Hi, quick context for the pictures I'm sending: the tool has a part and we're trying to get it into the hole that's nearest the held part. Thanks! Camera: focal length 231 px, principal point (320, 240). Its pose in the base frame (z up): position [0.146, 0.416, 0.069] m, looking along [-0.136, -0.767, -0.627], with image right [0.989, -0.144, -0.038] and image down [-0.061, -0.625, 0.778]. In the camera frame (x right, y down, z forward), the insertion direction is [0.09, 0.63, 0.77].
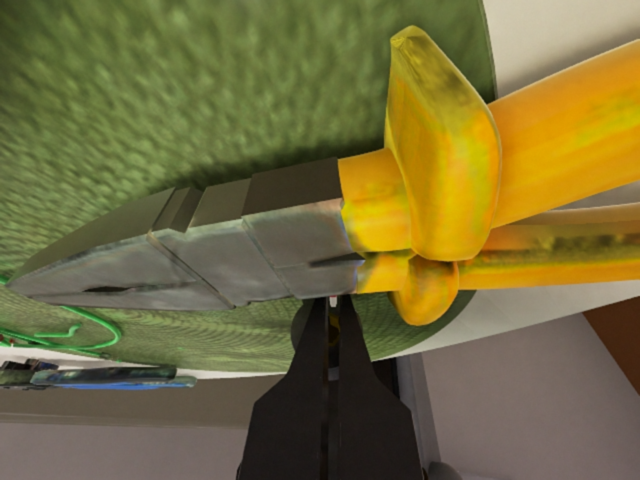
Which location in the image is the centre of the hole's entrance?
(326, 328)

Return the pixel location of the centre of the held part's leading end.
(333, 304)

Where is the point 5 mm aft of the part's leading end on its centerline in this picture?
(332, 298)

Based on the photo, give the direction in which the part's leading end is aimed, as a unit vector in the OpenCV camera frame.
[0.06, 0.66, 0.75]

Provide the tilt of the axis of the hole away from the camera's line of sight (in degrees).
19 deg

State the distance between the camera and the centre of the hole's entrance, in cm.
8.3 cm

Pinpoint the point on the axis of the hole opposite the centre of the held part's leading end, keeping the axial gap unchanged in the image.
(325, 326)

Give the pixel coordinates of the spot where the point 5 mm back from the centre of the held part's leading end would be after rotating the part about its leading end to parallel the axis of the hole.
(332, 298)

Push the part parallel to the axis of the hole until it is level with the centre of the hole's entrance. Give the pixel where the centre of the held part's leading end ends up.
(333, 307)

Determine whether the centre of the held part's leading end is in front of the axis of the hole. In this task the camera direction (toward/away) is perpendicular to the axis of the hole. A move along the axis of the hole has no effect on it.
no

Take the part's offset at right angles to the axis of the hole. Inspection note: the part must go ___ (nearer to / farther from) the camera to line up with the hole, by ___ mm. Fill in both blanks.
Nearer to, 6.7 mm

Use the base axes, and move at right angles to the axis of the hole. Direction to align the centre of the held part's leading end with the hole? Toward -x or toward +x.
-x

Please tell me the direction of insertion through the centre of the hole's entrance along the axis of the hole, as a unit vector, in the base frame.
[-0.05, -1.00, 0.00]

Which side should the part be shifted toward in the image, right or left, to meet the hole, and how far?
Left, 3.7 mm

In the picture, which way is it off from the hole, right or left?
right

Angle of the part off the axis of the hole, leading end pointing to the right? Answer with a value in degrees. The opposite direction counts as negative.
-2

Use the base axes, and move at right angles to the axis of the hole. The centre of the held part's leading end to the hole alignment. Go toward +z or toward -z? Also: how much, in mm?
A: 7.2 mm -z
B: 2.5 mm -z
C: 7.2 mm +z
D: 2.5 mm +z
C

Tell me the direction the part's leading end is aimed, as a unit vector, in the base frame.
[-0.08, -1.00, 0.04]

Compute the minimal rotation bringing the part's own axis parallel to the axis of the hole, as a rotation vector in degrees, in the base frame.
[2, 0, 2]
